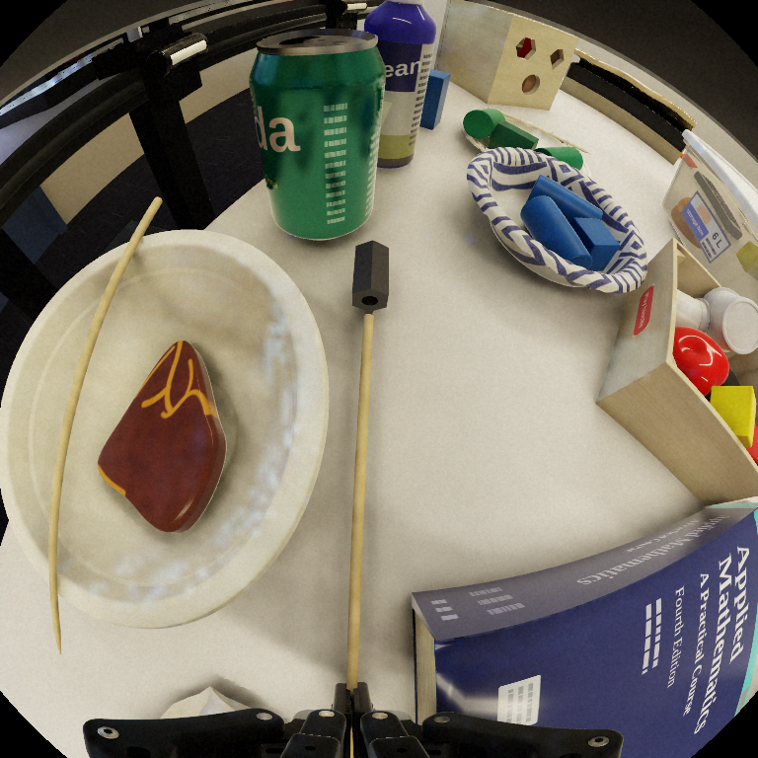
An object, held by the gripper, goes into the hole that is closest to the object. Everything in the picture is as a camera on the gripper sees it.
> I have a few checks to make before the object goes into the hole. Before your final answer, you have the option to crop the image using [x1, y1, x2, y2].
[330, 270, 430, 370]
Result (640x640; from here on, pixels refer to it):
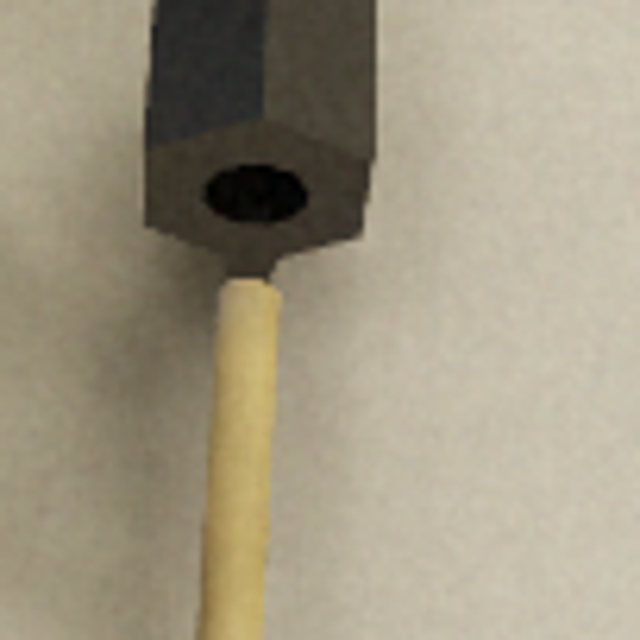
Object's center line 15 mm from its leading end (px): (238, 472)

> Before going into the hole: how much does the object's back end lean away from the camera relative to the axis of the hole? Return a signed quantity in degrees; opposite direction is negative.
0
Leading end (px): (249, 291)
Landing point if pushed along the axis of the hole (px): (252, 221)

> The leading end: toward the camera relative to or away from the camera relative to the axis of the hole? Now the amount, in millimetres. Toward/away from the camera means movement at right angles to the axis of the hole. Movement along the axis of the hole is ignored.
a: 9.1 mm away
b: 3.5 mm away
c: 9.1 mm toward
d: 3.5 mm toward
b

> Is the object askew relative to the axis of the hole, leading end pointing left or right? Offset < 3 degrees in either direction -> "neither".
neither
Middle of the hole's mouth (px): (255, 195)
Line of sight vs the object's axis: 57 degrees
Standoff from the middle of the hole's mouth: 6.2 mm
